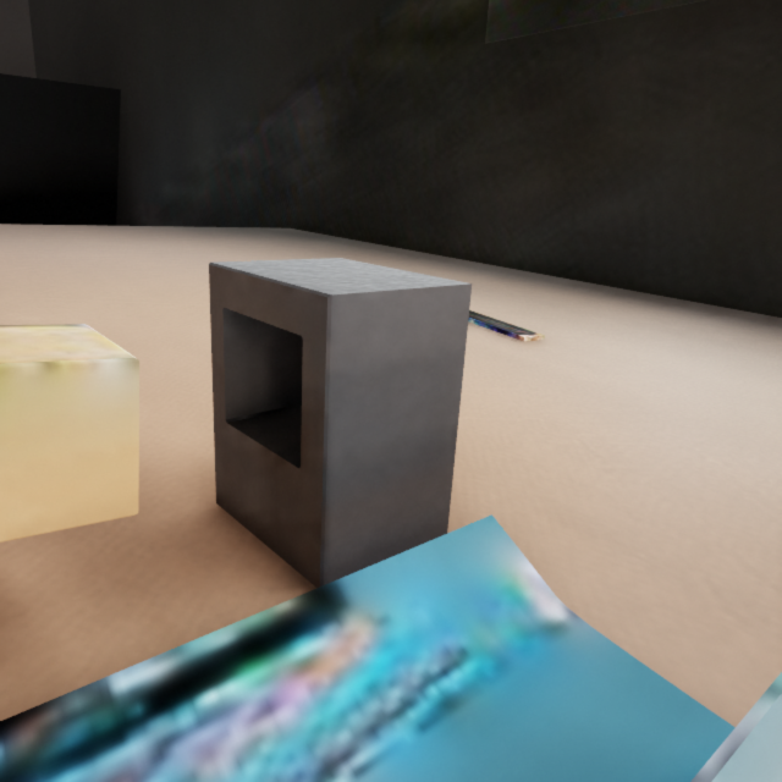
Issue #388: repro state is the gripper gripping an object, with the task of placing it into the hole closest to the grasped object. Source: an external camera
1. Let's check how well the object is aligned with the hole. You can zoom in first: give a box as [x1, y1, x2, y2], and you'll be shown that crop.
[0, 170, 420, 590]
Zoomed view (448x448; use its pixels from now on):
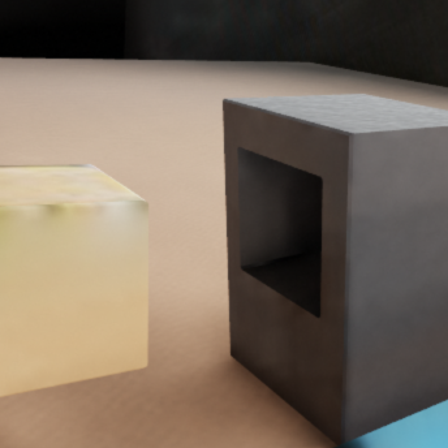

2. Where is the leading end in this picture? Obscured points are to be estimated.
(120, 258)

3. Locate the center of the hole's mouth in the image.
(276, 228)

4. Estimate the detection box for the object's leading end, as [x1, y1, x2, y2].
[93, 163, 153, 368]

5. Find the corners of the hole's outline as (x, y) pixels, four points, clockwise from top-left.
(237, 146), (322, 177), (320, 319), (240, 268)

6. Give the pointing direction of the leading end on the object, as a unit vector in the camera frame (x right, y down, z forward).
[0.76, -0.08, 0.64]

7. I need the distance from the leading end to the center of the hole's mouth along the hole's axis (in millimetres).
32.4 mm

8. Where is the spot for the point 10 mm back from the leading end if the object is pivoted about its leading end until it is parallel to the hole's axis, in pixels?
(59, 269)

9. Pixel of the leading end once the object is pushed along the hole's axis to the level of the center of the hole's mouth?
(279, 230)

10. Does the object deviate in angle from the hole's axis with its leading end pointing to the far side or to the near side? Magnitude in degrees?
0°

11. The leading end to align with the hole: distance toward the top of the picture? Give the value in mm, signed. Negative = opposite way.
0.5

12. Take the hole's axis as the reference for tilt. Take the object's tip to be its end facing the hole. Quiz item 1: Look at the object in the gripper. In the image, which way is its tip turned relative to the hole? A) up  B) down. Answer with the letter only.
B

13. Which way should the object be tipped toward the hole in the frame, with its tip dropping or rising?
rising

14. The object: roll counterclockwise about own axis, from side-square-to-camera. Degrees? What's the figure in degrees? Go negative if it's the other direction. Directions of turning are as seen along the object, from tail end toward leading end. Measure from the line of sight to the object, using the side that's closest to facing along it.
-18

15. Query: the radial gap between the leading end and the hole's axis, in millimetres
1.1 mm
